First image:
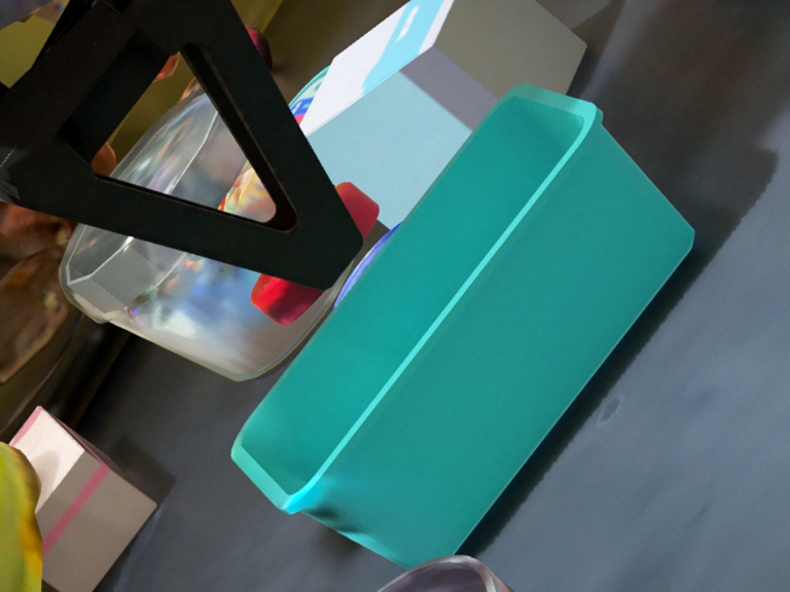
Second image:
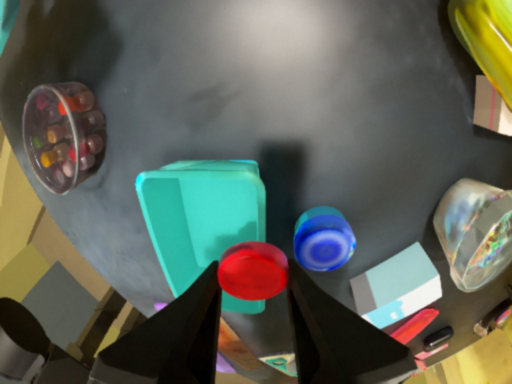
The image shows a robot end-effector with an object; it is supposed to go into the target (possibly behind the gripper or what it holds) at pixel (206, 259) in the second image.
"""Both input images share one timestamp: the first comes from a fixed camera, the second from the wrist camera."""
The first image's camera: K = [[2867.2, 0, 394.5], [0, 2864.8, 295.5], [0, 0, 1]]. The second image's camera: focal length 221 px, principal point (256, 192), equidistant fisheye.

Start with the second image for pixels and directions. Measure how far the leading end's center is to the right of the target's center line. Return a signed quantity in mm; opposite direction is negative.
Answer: 25.5
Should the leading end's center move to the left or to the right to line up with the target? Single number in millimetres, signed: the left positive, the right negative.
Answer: 25.5
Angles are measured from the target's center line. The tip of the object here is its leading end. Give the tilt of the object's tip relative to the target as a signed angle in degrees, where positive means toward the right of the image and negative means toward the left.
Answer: -7.3°
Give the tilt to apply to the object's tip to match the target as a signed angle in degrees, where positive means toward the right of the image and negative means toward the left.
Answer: +7.3°
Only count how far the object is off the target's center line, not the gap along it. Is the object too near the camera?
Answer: Yes
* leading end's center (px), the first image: (331, 266)
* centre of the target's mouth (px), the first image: (407, 287)
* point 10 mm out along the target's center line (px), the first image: (372, 260)
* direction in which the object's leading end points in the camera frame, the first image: [0.76, 0.62, 0.17]
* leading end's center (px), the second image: (253, 266)
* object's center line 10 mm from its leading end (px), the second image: (253, 281)
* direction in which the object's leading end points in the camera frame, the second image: [-0.02, -0.46, 0.89]
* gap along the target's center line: 8.6 mm
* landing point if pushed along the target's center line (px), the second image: (255, 255)
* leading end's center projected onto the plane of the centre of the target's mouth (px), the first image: (359, 289)
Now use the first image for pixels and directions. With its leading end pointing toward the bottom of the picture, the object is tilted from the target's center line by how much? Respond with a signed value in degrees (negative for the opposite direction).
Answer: 0.7
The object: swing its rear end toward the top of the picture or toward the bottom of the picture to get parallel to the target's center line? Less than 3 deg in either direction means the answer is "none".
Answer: none
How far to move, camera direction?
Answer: 28.3 mm toward the camera.
